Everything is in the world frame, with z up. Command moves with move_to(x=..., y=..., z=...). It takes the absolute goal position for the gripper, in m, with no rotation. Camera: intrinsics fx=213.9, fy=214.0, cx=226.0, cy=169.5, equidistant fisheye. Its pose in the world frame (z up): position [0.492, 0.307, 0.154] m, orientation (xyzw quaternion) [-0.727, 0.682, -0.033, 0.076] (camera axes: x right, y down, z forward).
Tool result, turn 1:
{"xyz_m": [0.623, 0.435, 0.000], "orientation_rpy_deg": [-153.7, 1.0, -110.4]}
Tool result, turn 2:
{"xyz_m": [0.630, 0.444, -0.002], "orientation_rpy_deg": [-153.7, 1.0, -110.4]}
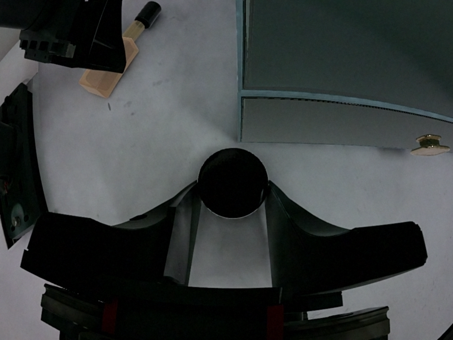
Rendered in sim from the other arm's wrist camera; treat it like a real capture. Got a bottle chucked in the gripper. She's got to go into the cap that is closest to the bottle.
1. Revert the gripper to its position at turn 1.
move_to(x=0.623, y=0.435, z=0.000)
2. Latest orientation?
[-153.7, 1.0, -110.4]
